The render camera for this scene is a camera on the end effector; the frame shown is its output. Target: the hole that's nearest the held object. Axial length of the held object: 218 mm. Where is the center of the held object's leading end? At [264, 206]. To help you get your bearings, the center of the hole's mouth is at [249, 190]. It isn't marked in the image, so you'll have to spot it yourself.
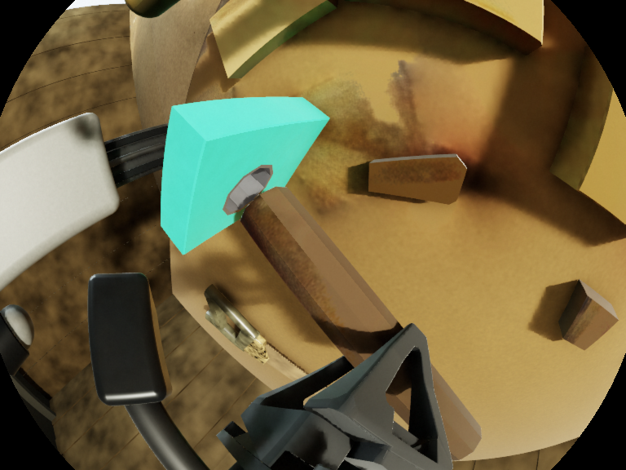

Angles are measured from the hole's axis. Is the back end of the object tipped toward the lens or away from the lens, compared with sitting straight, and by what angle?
Toward the lens, 10°
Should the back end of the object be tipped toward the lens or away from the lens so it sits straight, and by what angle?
Away from the lens, 10°
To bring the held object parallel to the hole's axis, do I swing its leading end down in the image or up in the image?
down
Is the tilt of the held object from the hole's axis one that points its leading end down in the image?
no
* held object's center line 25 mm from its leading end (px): [289, 238]
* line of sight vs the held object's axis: 65°
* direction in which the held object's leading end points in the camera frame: [-0.62, -0.76, 0.21]
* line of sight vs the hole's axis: 69°
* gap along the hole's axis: 14.3 mm
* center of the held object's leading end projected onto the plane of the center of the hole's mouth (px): [249, 191]
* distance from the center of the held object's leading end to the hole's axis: 1.7 mm
